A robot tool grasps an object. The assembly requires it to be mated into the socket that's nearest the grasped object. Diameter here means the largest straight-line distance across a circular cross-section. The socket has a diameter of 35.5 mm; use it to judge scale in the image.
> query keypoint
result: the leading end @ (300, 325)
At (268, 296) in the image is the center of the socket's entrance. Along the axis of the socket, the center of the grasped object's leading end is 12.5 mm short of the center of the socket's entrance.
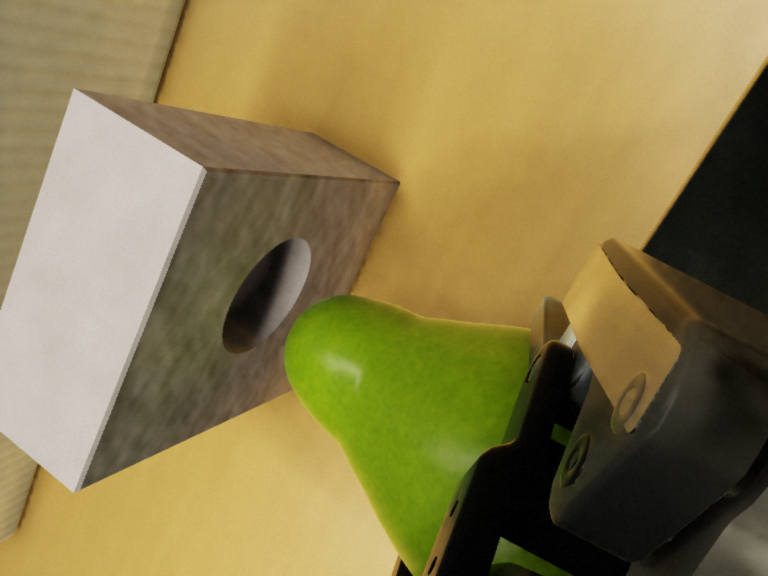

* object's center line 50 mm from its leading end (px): (463, 434)
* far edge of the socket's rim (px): (289, 311)
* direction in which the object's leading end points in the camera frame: [-0.81, -0.51, 0.30]
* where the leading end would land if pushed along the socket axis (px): (263, 300)
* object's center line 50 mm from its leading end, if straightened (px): (464, 433)
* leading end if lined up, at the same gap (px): (306, 321)

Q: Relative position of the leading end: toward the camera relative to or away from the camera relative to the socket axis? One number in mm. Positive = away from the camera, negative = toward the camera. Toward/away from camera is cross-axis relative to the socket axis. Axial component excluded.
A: -1.8

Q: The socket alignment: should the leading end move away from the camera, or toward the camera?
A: away
